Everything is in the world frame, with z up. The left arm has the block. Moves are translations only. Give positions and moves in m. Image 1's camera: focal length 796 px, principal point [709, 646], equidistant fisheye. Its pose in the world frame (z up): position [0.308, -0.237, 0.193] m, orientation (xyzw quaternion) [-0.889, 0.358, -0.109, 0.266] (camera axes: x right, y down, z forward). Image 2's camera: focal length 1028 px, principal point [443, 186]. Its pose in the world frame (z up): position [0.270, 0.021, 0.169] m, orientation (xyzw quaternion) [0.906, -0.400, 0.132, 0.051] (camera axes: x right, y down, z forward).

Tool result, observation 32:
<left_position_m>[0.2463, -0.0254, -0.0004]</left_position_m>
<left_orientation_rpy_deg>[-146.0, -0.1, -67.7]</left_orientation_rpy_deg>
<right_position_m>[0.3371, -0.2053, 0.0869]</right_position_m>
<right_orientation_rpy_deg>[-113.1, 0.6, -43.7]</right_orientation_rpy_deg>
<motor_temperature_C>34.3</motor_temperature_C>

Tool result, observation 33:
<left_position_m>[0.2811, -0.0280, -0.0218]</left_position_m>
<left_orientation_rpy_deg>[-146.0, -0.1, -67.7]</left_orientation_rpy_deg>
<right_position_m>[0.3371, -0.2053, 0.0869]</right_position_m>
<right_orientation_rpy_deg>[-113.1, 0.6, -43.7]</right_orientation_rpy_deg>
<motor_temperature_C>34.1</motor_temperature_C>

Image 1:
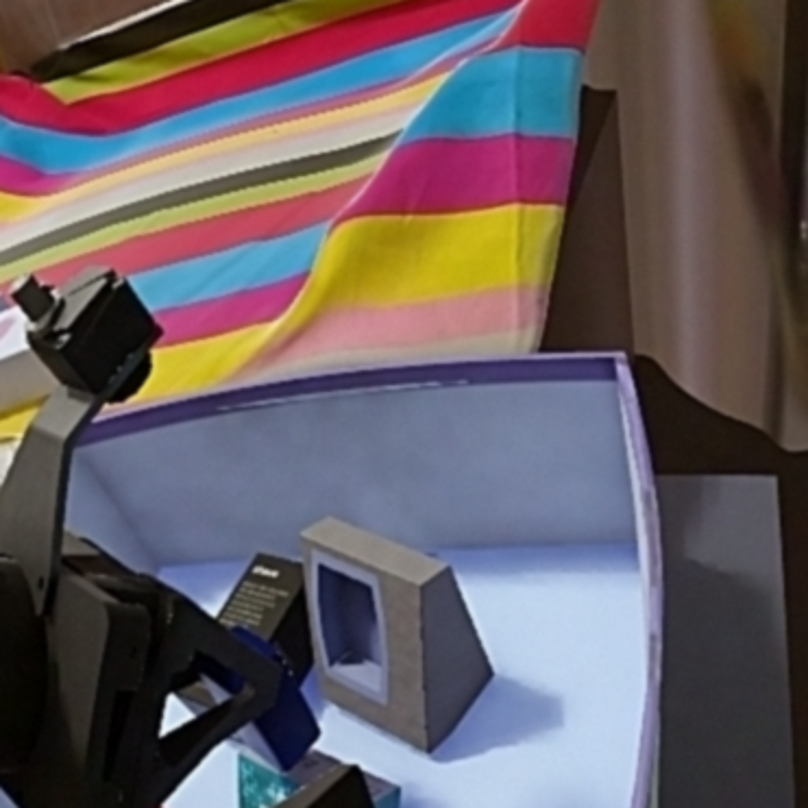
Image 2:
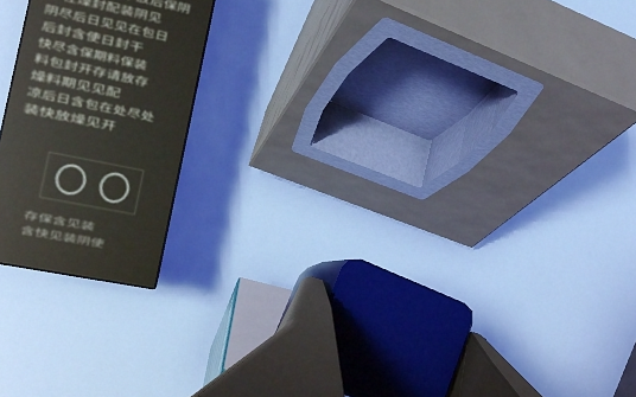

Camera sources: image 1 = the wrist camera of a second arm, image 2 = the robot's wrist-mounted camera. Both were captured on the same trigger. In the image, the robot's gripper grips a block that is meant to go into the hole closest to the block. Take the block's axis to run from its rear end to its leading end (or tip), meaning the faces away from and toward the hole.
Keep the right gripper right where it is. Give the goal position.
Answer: [0.3371, -0.2053, 0.0869]

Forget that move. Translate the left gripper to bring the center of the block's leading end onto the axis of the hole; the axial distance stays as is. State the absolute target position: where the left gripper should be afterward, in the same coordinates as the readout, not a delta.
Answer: [0.2793, -0.0260, -0.0239]

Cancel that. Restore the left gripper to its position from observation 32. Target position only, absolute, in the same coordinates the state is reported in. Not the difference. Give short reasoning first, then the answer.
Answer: Now at [0.2811, -0.0280, -0.0218]
Move by [-0.0348, 0.0026, 0.0214]
x: 0.2811 - 0.0348 = 0.2463
y: -0.0280 + 0.0026 = -0.0254
z: -0.0218 + 0.0214 = -0.0004
Final answer: [0.2463, -0.0254, -0.0004]
